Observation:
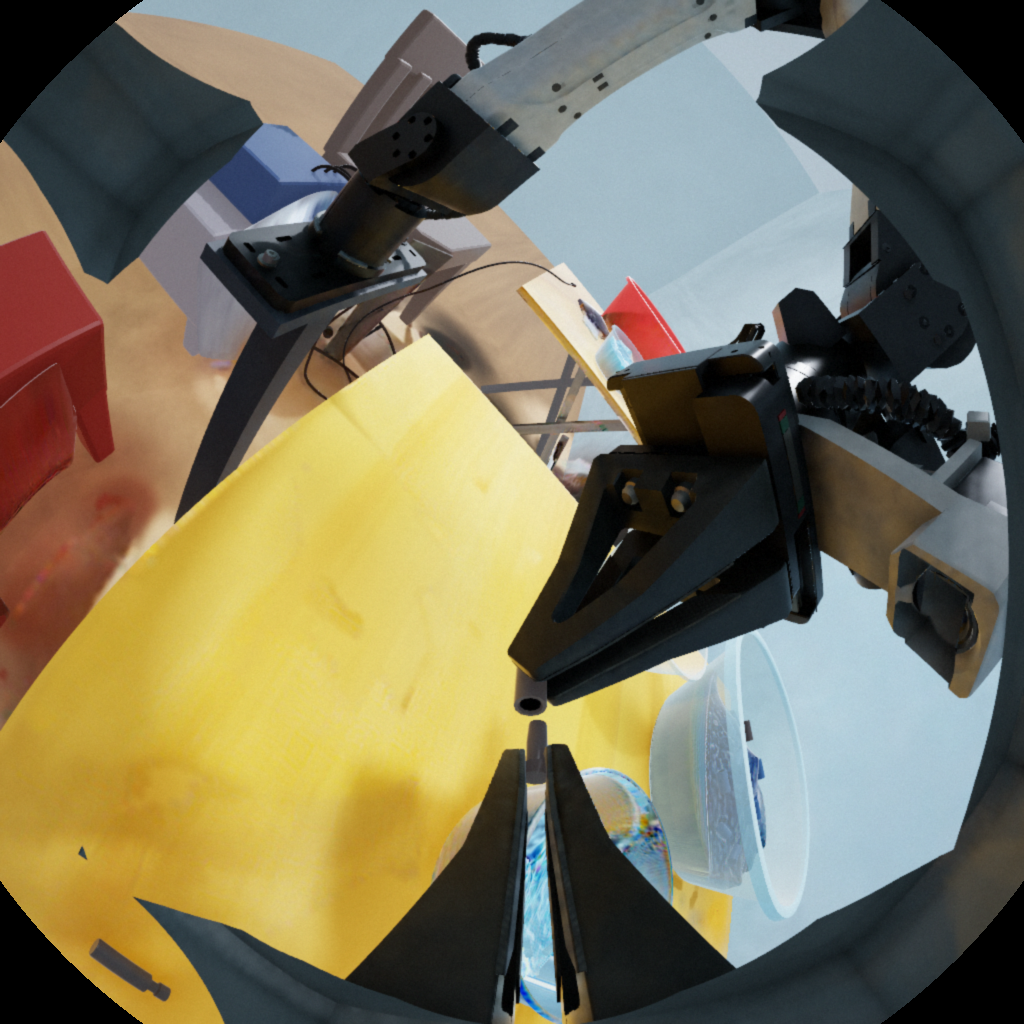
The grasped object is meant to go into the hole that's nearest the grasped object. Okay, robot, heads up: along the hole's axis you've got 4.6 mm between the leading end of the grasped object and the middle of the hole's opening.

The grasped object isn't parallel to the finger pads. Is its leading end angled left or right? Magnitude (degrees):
right, 3 degrees
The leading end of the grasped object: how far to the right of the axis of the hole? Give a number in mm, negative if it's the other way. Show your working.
Leading end at [537, 724], hole at [530, 706]
Gap along the axis ≈ 4.6 mm
Pushed straight in, it lands at [538, 711]
Its miss has a component of 8.2 px right
Scale that way ≈ 3.89 px/mm
Offset = 8.2 / 3.89 = 2.1 mm
Answer: 2.1
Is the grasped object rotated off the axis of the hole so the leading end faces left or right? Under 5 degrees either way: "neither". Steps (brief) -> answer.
Leading end at [537, 724]
10 mm back along its center line: [536, 757]
If it were straight, that would be at [536, 756]
The difference has a component of 0.2 px right
At about 4.25 px/mm, that's 0.2 / 4.25 = 0.0 mm
Its tail end leans asin(0.0 / 10) = 0° that way
Answer: neither
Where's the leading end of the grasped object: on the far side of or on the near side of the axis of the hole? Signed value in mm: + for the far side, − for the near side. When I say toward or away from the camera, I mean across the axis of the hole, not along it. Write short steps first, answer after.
Leading end at [537, 724], hole at [530, 706]
Gap along the axis ≈ 4.6 mm
Pushed straight in, it lands at [538, 711]
Its miss has a component of 5.1 px to the far side
Scale that way ≈ 2.42 px/mm
Offset = 5.1 / 2.42 = 2.1 mm
Answer: 2.1
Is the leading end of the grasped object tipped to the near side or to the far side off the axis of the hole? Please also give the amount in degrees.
near side, 1 degree
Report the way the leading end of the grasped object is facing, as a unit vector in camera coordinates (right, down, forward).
[0.07, -0.42, 0.90]
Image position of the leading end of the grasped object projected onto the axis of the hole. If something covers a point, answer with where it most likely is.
[529, 719]
